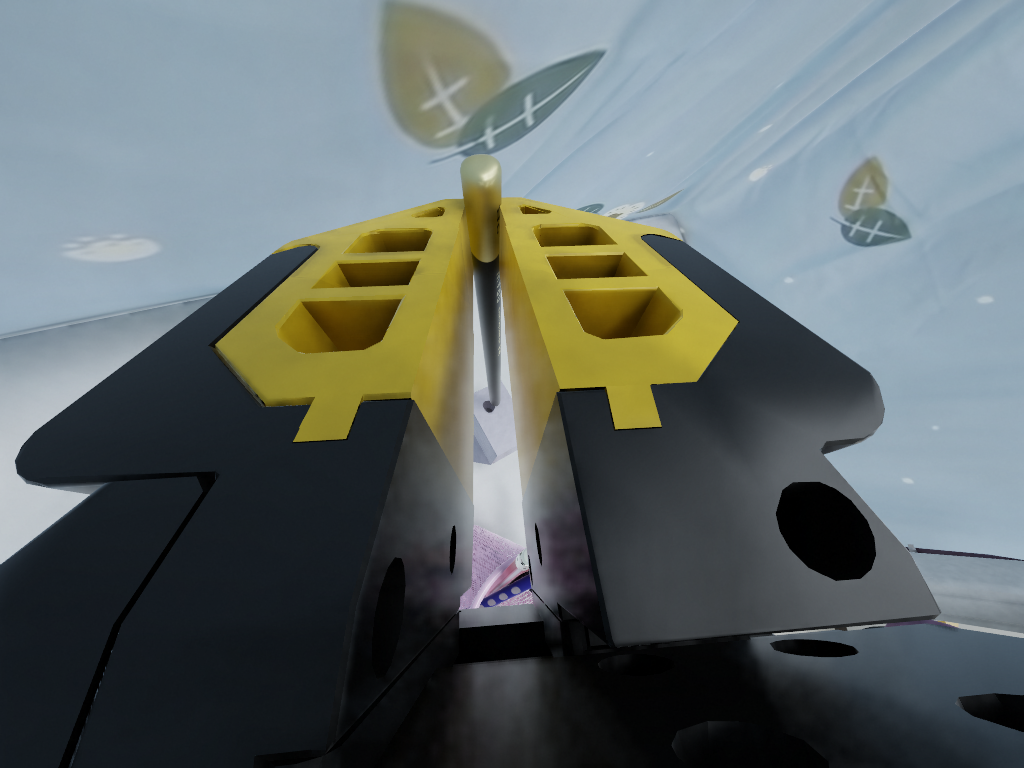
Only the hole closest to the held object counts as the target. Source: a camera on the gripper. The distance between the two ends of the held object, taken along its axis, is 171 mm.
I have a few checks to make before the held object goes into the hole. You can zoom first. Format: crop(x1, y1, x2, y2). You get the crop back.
crop(420, 350, 520, 450)
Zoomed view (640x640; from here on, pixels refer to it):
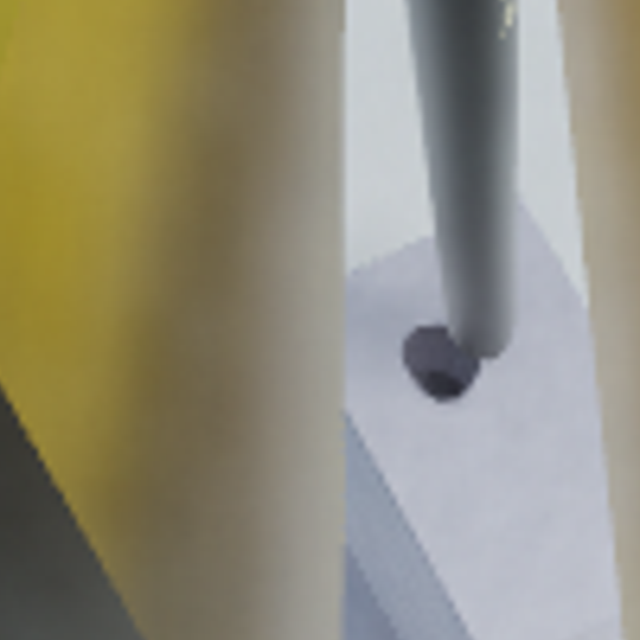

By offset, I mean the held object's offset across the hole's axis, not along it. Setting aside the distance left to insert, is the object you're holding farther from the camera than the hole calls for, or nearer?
Nearer

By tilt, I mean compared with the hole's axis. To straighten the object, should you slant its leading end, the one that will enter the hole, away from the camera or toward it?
toward
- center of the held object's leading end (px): [482, 325]
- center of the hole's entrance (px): [443, 359]
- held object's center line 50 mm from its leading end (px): [473, 177]
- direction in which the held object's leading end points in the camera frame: [-0.03, 0.28, 0.96]
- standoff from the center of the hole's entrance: 25 mm
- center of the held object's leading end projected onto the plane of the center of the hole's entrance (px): [451, 401]
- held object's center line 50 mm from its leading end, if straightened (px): [566, 115]
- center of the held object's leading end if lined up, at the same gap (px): [472, 279]
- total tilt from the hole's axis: 11 degrees
